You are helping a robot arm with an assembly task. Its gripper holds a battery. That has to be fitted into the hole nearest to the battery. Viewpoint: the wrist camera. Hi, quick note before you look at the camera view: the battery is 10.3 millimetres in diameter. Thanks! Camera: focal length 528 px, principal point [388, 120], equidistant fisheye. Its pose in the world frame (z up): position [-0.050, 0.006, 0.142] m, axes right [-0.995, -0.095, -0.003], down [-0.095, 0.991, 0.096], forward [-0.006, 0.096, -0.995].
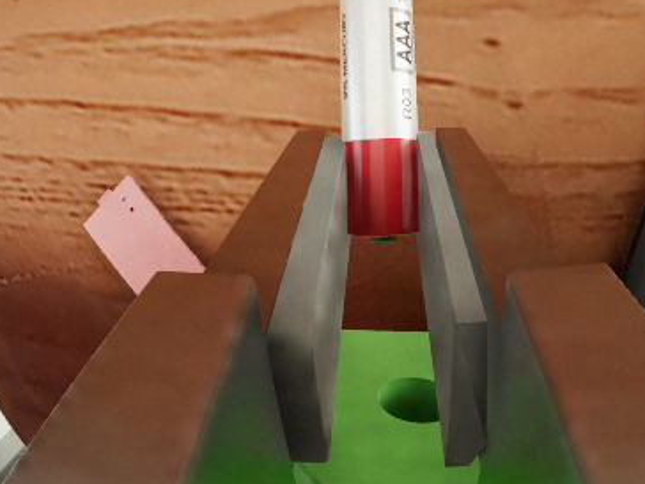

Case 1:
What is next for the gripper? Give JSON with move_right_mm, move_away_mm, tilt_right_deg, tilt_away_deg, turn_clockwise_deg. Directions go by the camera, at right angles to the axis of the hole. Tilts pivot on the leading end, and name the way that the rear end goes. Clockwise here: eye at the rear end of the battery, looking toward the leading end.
{"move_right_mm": 7.8, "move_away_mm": 5.7, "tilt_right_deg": 8, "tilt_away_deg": -13, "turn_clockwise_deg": 0}

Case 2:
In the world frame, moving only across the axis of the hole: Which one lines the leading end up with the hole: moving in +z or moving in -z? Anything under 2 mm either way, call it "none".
-z

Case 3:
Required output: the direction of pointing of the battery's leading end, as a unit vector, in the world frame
[-0.13, 0.97, 0.23]

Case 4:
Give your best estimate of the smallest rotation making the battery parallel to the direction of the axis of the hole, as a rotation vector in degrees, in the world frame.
[-13, 0, -7]

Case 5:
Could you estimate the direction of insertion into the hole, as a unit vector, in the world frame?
[0.00, 1.00, 0.00]

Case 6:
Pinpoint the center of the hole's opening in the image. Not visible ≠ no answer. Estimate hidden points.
[417, 399]

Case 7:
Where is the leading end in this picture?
[383, 241]

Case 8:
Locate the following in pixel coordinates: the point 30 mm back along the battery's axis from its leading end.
[376, 24]

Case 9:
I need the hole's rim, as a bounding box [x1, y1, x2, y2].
[377, 377, 457, 423]

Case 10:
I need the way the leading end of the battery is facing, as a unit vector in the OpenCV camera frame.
[0.03, 0.99, -0.13]

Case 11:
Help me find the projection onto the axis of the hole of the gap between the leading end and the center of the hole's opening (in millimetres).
29 mm

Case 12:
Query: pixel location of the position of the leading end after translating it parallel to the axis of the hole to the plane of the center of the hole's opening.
[365, 413]
